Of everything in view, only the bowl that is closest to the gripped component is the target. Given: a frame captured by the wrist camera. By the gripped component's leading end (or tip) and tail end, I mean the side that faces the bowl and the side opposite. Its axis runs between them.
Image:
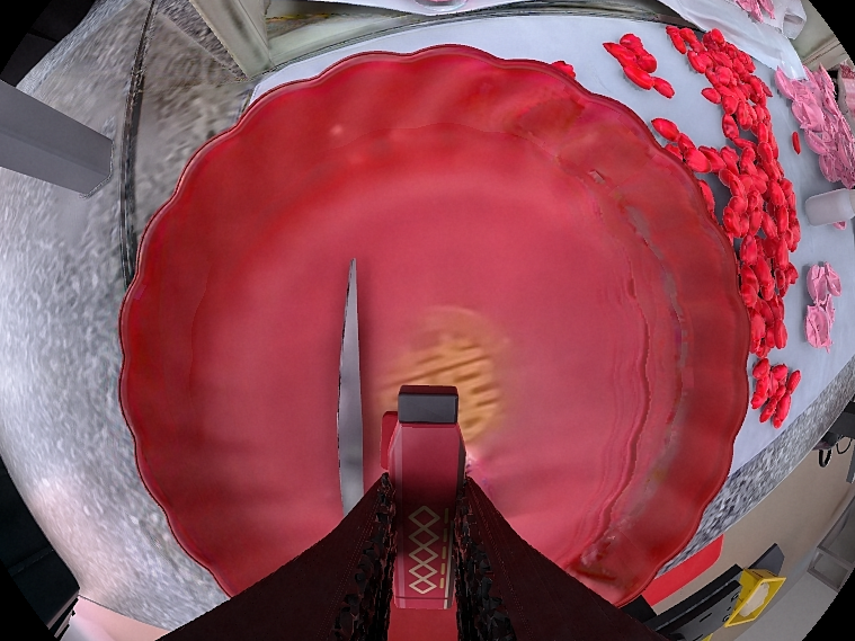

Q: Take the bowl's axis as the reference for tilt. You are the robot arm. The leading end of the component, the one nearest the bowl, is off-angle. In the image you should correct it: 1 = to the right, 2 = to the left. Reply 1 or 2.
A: 2
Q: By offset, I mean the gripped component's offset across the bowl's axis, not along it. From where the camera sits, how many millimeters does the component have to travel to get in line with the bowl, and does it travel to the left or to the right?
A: 9.4 mm, to the right
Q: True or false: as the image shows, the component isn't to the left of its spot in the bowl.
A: False
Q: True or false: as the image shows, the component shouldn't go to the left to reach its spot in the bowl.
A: True
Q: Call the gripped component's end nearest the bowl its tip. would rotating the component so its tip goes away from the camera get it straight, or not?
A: yes
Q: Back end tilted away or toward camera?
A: away
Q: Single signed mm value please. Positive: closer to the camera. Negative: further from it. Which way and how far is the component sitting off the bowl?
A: -18.7
